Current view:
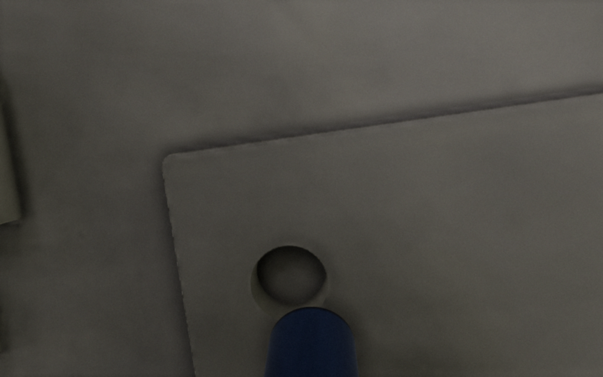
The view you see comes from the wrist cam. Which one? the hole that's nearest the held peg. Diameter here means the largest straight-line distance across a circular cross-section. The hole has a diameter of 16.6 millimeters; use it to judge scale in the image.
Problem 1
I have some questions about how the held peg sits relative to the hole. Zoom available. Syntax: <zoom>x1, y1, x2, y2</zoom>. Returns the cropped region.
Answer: <zoom>190, 147, 420, 377</zoom>
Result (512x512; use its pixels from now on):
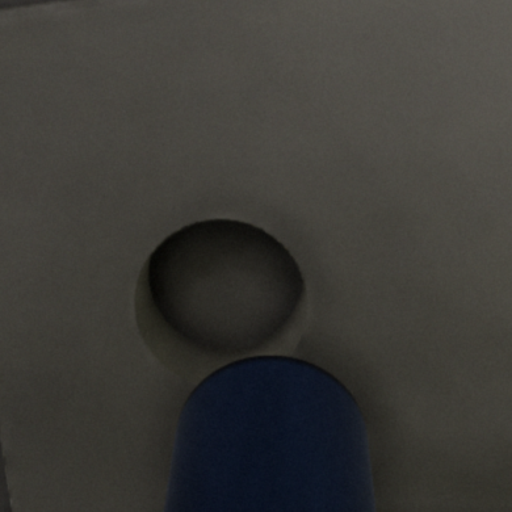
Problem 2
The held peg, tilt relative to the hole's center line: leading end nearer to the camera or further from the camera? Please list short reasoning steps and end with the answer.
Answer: If it were straight, the held peg would be seen about 20° from end-on
It's seen about 31° from end-on
Its rear end leans 31 - 20 = 11° further from the camera, so its leading end points nearer to the camera
Final answer: Nearer
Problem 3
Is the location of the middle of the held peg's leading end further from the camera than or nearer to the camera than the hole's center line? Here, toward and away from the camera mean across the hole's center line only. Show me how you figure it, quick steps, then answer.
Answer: Leading end at (271, 438), hole at (220, 304)
Gap along the axis ≈ 19.4 mm
Pushed straight in, it lands at (271, 368)
Its miss has a component of 60.3 px further from the camera
Scale that way ≈ 9.96 px/mm
Offset = 60.3 / 9.96 = 6.1 mm
Final answer: Further
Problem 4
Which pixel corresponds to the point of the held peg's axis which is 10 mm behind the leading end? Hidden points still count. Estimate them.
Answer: (270, 509)
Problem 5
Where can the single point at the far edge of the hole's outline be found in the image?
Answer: (215, 388)
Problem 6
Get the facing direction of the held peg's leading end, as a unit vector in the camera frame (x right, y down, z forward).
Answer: [0.03, -0.28, 0.96]
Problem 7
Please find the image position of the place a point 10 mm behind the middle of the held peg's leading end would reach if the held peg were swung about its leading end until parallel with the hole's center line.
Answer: (271, 486)
